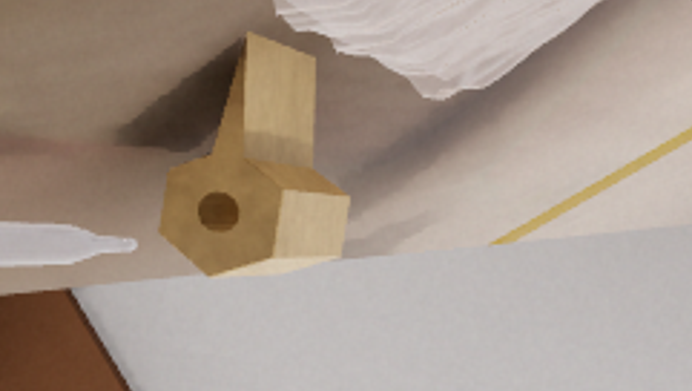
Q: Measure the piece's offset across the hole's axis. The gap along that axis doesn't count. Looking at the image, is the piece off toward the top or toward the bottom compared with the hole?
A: It's off toward the bottom of the image.
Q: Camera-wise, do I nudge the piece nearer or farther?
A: nearer
